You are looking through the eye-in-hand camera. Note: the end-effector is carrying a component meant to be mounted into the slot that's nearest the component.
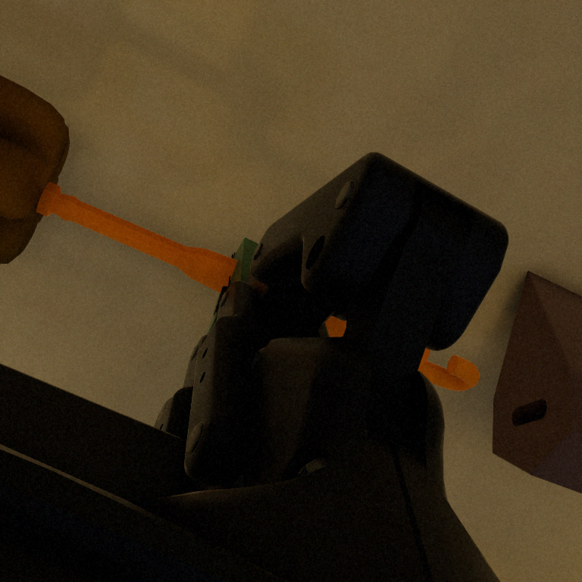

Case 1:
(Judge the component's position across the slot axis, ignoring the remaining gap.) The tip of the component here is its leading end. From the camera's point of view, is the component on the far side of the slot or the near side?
The near side

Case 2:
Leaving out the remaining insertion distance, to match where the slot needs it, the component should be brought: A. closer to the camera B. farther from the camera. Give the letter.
B

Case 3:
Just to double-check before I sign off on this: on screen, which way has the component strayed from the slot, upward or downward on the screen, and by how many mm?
Upward, 2.6 mm

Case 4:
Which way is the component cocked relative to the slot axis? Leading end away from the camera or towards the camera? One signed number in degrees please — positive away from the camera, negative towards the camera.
1

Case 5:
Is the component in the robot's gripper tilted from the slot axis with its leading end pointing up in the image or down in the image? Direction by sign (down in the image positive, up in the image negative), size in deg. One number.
1

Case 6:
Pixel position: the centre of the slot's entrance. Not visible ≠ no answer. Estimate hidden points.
(528, 412)

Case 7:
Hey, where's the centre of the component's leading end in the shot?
(473, 382)

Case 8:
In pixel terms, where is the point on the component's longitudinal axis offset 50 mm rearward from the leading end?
(353, 330)

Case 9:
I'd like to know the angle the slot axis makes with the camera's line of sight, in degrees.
51°

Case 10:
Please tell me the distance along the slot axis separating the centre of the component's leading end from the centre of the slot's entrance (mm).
27.1 mm

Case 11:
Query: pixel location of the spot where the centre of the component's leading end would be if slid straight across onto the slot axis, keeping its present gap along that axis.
(468, 388)

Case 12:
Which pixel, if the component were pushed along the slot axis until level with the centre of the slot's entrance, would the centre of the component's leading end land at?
(534, 407)
